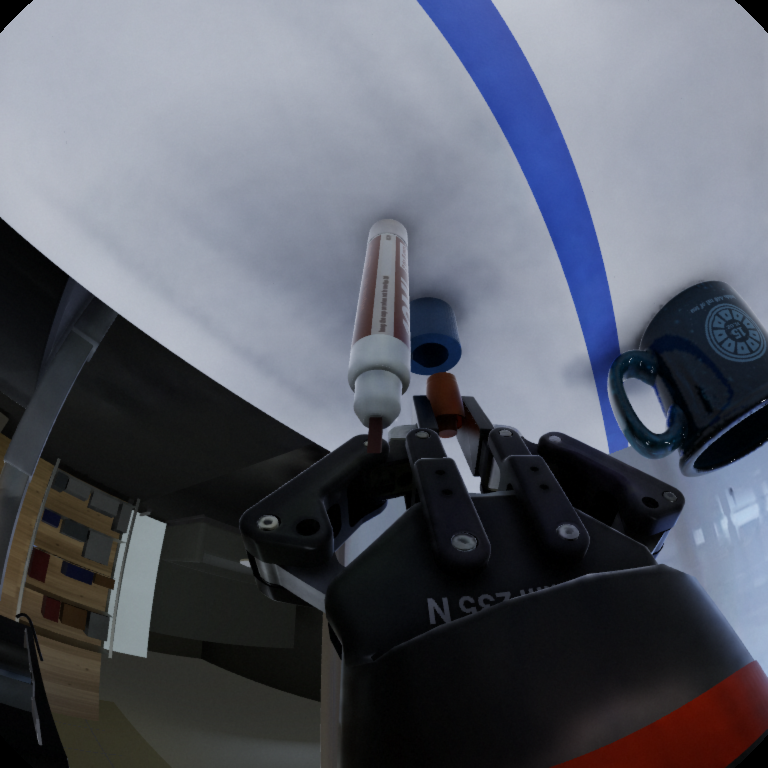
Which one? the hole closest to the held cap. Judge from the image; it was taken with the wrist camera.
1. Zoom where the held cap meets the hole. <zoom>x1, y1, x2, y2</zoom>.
<zoom>360, 310, 510, 460</zoom>
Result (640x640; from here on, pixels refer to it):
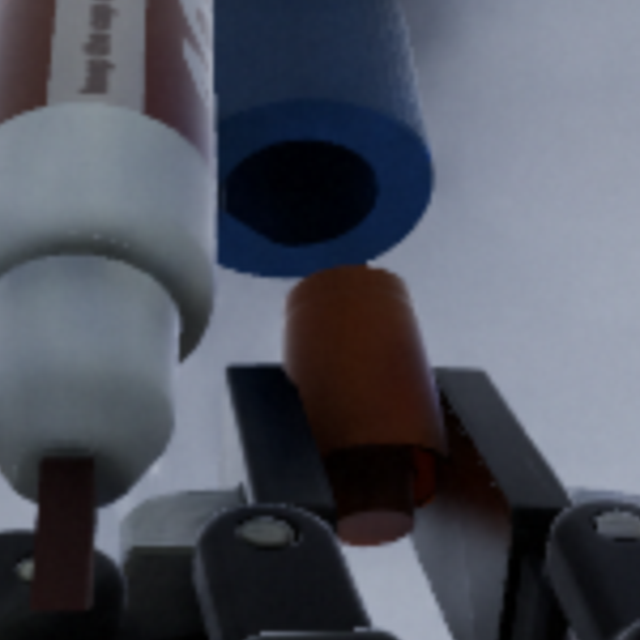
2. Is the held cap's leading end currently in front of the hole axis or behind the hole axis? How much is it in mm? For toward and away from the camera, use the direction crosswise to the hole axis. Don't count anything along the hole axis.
in front, 0.3 mm
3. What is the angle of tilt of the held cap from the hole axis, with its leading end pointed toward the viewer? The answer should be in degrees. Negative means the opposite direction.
4.9
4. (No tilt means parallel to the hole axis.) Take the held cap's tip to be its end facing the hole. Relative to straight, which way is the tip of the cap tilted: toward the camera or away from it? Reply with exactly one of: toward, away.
toward
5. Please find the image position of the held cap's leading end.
(347, 301)
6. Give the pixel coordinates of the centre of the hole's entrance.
(300, 194)
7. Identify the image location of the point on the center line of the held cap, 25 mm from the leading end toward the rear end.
(370, 500)
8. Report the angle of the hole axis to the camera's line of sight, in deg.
48.0°
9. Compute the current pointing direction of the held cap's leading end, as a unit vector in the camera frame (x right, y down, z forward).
[-0.01, -0.84, 0.54]
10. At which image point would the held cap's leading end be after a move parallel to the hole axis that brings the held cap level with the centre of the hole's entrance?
(333, 189)
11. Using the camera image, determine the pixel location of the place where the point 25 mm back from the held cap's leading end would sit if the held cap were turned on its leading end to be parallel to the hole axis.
(368, 491)
